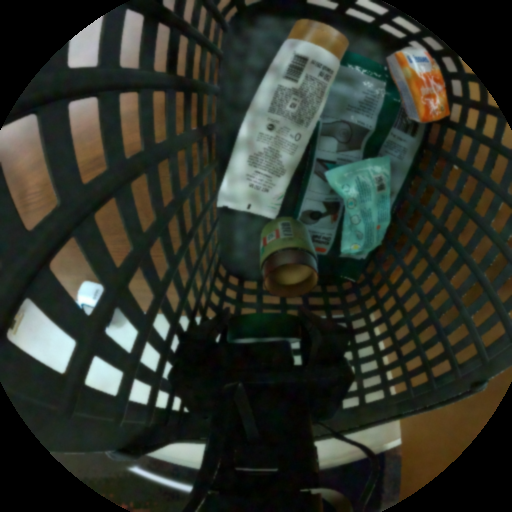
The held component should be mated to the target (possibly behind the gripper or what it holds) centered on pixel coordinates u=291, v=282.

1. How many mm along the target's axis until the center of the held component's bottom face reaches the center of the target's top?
43.3 mm
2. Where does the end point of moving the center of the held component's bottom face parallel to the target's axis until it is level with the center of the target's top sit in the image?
x=263, y=285
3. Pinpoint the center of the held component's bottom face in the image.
x=264, y=321
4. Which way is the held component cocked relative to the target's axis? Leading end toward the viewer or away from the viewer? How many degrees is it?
toward, 15 deg
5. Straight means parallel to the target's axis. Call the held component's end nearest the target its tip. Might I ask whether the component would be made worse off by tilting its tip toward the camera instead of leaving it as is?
Yes
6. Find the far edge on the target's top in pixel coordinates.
x=291, y=298
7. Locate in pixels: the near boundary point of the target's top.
x=291, y=262
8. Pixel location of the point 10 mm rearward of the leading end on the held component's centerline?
x=264, y=332
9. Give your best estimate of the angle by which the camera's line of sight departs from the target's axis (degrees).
52 deg
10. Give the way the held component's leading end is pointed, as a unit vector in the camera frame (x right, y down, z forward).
[-0.01, -0.85, 0.53]
